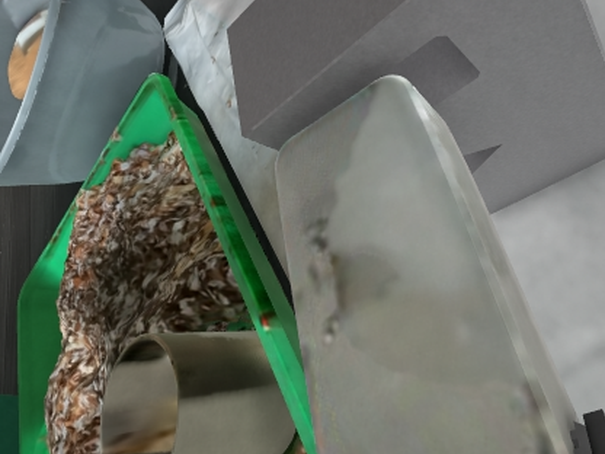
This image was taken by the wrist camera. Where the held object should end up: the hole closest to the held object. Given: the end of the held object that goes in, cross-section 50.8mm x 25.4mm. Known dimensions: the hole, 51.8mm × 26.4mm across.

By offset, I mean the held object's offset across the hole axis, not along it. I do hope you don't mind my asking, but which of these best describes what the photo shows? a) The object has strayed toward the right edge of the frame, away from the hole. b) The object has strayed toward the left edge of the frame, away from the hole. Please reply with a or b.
b
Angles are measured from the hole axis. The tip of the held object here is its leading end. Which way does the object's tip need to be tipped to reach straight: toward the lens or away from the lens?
Toward the lens, by 5°.
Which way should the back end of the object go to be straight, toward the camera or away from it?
Away from the camera, by 5°.
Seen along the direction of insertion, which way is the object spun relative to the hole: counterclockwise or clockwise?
It's spun clockwise.
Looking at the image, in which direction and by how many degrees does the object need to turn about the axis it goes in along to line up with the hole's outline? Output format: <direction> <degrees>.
counterclockwise 6
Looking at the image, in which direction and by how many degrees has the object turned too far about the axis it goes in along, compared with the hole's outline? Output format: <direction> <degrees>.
clockwise 6
